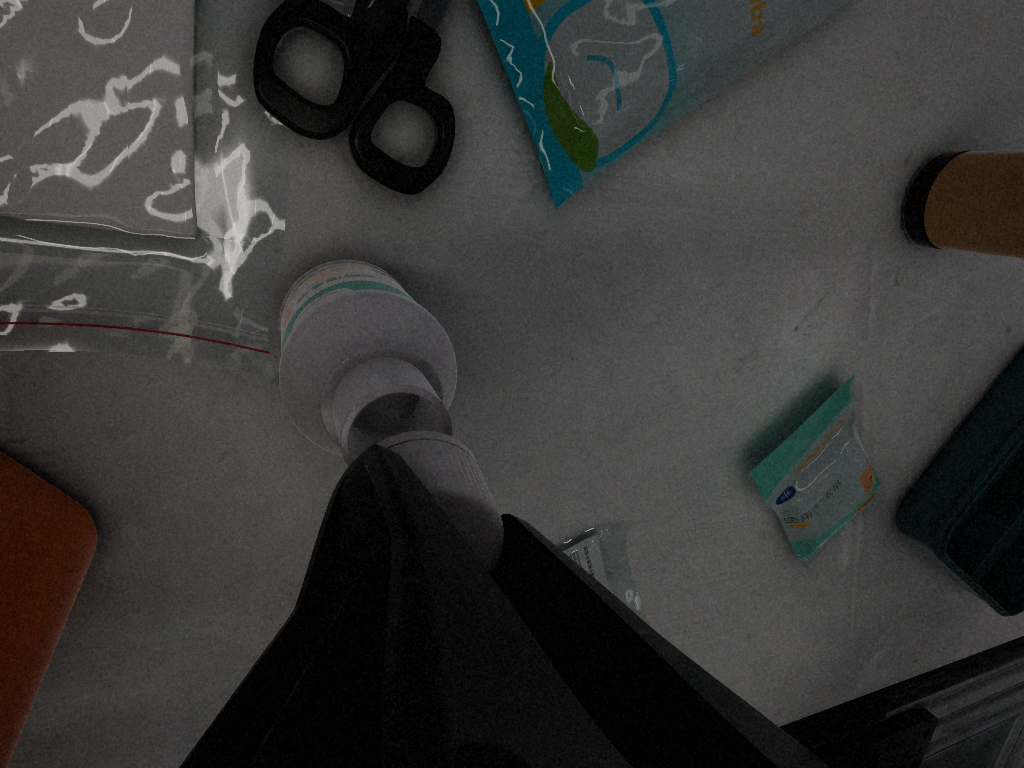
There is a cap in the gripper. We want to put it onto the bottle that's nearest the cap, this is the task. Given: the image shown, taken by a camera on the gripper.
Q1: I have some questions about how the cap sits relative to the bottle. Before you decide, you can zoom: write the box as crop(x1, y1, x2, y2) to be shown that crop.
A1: crop(280, 350, 550, 620)
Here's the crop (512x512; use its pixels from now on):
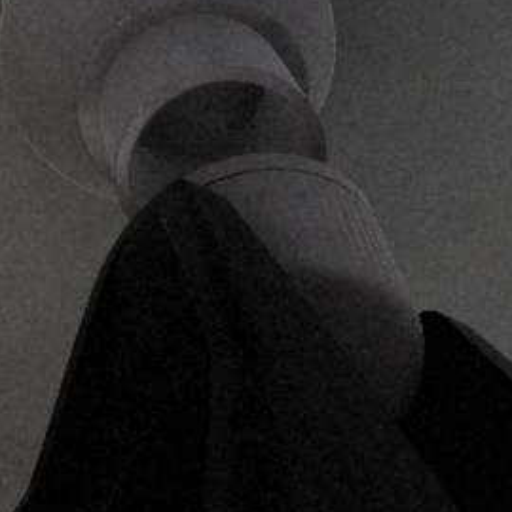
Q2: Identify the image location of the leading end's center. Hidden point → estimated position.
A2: (254, 263)
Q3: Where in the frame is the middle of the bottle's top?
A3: (224, 166)
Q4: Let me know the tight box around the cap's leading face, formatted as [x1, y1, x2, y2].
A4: [121, 151, 377, 365]
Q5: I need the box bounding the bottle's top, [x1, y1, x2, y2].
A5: [113, 65, 328, 260]
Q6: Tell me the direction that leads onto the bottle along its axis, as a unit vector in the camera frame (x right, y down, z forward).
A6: [-0.35, -0.33, 0.87]
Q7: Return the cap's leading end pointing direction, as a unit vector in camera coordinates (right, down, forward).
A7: [-0.31, -0.43, 0.85]
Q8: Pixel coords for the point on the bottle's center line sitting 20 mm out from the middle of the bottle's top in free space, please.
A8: (263, 256)
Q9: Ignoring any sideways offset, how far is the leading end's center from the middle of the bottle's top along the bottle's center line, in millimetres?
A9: 2.7 mm
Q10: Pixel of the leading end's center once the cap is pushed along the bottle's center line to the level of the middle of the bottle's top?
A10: (250, 251)
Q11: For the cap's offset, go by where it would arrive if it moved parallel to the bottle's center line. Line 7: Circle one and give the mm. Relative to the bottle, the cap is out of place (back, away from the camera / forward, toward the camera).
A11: Back, away from the camera, 11.1 mm
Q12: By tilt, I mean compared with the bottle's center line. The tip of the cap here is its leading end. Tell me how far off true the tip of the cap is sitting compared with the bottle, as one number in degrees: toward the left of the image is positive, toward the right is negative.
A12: -4.0°
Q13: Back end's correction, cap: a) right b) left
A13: a
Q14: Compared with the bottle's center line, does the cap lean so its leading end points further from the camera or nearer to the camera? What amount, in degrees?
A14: Nearer, 4.7°
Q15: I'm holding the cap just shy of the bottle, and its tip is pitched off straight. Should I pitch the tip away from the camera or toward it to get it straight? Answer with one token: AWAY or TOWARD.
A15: AWAY
